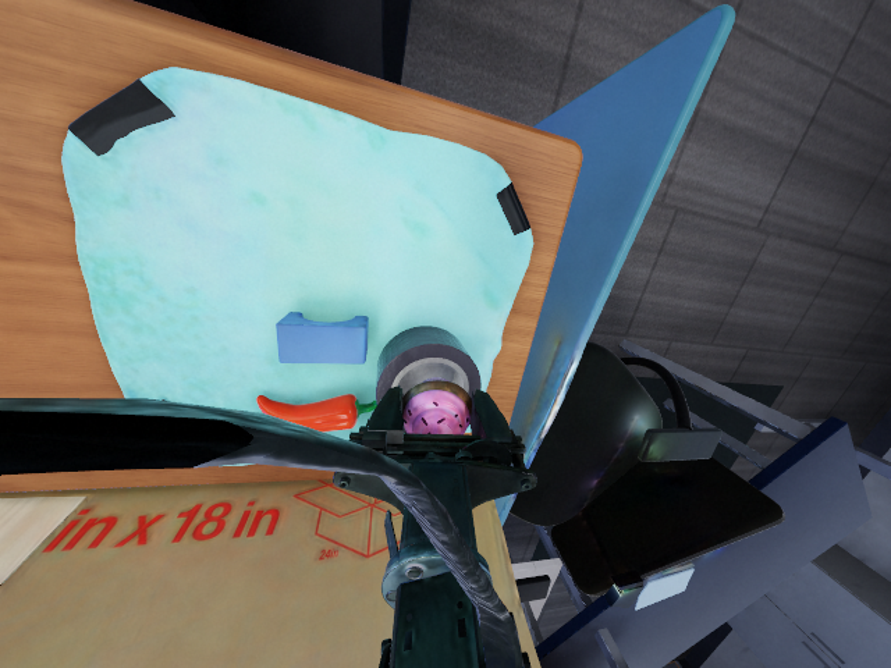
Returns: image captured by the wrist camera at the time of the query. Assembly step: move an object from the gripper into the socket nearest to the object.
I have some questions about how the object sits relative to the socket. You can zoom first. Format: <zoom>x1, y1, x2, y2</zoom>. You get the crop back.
<zoom>350, 330, 490, 470</zoom>
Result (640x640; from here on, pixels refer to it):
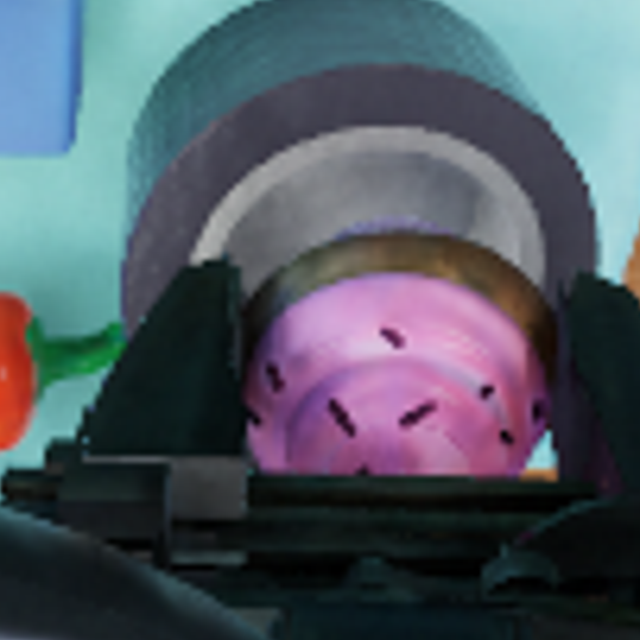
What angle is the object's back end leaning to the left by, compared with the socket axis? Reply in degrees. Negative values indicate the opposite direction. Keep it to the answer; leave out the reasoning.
9
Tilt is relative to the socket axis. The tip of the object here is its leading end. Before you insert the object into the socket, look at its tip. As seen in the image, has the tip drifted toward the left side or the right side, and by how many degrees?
The right side, 9 degrees
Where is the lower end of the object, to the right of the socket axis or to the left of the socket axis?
right
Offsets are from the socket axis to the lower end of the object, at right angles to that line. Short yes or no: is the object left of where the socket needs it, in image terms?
No
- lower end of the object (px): (393, 290)
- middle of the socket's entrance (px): (369, 288)
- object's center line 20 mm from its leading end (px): (395, 363)
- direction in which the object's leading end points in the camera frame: [-0.04, -0.37, 0.93]
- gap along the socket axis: 2.6 mm
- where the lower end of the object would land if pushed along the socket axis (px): (391, 282)
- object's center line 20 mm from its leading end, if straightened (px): (415, 361)
